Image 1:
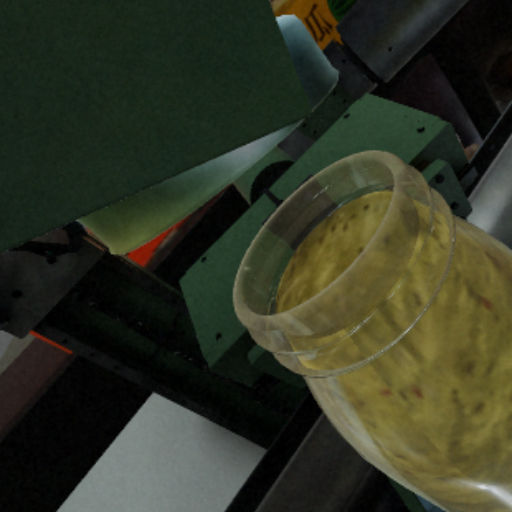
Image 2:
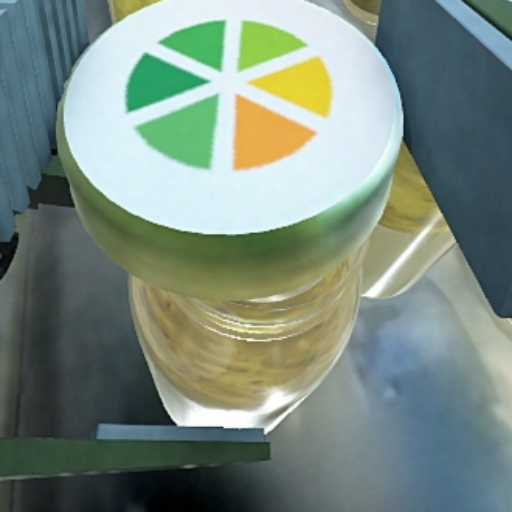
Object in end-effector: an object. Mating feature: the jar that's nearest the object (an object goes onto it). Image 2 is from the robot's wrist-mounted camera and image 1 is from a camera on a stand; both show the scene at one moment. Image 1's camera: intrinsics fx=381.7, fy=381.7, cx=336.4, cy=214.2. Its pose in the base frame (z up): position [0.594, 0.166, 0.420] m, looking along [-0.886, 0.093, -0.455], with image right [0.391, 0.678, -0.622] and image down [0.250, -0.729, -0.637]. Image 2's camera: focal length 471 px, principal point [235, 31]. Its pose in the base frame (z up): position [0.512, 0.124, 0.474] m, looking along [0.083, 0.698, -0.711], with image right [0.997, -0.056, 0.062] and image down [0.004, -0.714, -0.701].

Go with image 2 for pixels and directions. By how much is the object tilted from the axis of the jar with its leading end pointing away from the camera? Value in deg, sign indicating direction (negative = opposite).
-5
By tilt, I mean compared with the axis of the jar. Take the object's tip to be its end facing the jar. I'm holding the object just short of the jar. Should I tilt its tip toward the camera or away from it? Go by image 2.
Away from the camera.
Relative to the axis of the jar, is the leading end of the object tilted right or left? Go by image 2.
right
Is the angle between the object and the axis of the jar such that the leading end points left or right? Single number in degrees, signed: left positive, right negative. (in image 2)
-5
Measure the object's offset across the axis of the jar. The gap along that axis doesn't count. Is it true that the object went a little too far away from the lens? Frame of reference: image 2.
No
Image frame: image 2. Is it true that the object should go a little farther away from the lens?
Yes
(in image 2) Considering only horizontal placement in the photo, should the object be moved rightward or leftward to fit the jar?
It should be moved rightward.
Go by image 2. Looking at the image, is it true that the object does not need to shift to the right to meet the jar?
No
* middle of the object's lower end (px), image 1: [229, 157]
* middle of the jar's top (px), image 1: [309, 227]
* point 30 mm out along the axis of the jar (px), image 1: [189, 113]
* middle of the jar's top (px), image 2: [261, 183]
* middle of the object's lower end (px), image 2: [231, 134]
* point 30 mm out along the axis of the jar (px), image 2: [280, 91]
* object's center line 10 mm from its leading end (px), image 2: [229, 93]
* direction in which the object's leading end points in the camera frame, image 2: [0.02, 0.77, 0.63]
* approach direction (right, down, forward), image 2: [-0.06, 0.70, 0.71]
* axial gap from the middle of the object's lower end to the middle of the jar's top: 19.3 mm
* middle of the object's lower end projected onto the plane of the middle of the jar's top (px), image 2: [225, 188]
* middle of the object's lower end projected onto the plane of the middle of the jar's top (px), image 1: [296, 220]
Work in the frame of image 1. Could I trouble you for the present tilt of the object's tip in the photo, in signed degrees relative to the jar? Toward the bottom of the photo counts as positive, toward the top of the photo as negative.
+6°
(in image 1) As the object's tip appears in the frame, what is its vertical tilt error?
Tip tilted down
